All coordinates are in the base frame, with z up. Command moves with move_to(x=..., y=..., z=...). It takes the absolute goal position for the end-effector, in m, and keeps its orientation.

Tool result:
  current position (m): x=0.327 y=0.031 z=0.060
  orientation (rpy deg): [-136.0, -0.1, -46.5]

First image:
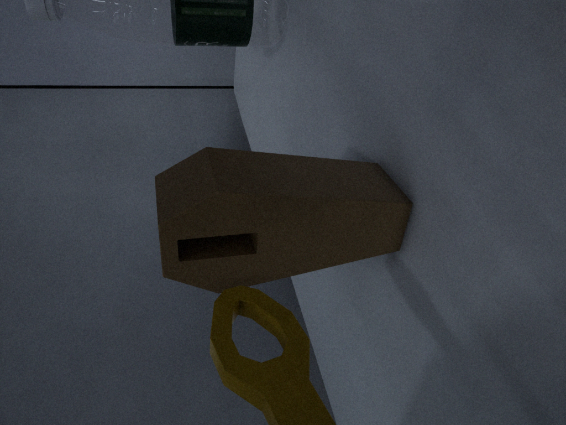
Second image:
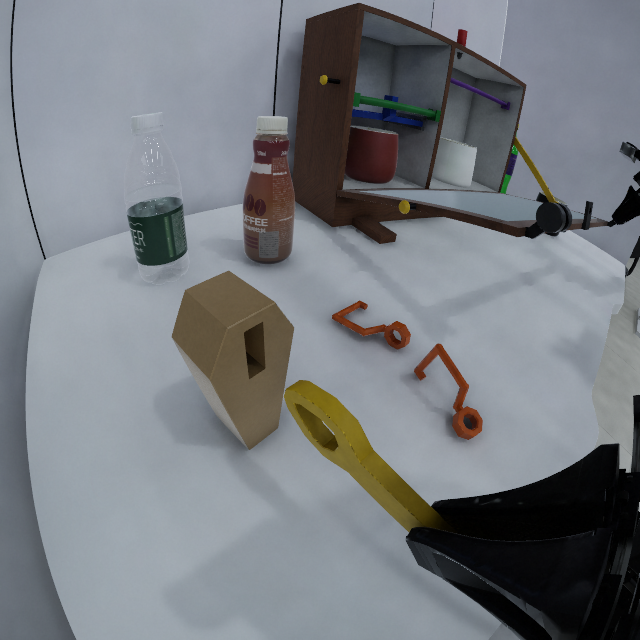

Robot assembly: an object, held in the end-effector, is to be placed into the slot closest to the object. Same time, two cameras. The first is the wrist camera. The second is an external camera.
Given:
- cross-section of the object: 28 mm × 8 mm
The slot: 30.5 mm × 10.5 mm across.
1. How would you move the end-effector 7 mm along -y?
move_to(x=0.327, y=0.024, z=0.060)

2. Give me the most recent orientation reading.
[-136.0, -0.1, -46.5]
